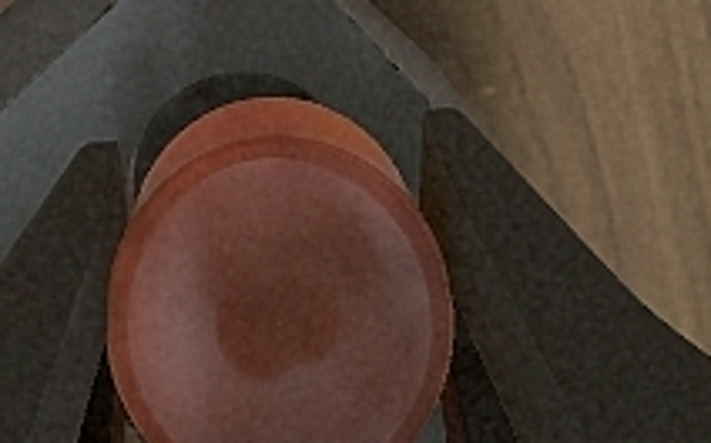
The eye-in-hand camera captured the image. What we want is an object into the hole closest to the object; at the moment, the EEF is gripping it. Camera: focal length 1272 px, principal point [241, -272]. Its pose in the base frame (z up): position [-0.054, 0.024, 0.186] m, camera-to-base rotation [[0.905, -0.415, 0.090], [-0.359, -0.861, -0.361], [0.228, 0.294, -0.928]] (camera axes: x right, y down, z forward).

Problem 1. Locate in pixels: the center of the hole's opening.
[243, 193]
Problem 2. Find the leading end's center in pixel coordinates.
[274, 246]
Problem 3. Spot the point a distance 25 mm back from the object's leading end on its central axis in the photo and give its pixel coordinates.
[279, 320]
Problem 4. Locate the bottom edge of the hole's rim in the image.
[243, 319]
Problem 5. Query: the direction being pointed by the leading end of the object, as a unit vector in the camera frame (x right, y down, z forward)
[0.01, 0.18, 0.98]
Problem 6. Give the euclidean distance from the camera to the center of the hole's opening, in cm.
16.3 cm
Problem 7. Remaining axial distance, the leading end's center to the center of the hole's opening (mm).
Can't tell exactly when looking along the axis: about 31 to 48 mm. A look from the side would help.
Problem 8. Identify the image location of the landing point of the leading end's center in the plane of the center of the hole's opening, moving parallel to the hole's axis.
[265, 190]
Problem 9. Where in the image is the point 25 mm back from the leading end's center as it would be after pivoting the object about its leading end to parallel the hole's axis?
[283, 311]
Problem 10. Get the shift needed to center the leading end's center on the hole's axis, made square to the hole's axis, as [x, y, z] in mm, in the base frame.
[-2.5, 0.7, -0.4]
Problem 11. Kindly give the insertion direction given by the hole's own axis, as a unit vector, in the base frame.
[0.00, -0.53, -0.85]
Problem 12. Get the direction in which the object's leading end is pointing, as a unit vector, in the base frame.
[0.02, -0.51, -0.86]
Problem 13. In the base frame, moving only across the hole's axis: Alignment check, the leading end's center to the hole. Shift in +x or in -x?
-x
